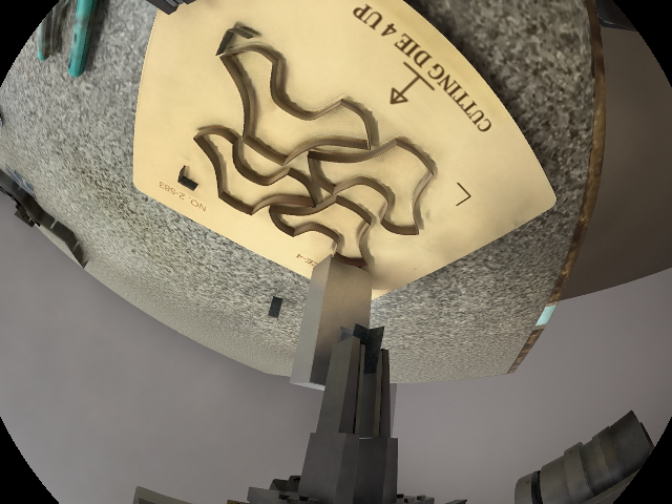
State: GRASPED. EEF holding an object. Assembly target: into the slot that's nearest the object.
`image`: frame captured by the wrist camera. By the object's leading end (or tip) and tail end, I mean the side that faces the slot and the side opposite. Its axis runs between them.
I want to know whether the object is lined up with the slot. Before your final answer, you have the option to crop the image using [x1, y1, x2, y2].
[280, 310, 400, 430]
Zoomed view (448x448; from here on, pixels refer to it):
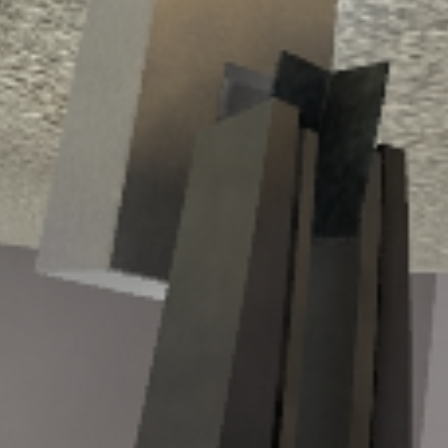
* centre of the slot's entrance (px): (248, 155)
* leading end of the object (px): (286, 148)
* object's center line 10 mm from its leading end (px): (336, 142)
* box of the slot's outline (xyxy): [201, 60, 289, 250]
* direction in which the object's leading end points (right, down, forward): [-0.54, 0.36, 0.76]
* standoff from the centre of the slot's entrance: 20.5 mm
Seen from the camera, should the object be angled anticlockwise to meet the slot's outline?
Yes
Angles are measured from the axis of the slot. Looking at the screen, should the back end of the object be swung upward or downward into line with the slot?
upward
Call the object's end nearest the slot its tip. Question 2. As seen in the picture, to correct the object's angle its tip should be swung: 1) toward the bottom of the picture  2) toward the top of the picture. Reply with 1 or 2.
1
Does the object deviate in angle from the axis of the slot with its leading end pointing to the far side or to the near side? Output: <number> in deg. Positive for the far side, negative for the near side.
2.0
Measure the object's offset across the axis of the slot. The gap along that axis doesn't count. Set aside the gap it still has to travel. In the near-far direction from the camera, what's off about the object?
It's too near the camera.
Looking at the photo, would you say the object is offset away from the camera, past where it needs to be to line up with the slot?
No
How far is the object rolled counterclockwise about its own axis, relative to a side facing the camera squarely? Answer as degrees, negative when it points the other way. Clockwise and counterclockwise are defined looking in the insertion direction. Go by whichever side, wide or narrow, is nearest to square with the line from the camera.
-22.8
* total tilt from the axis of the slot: 5.0°
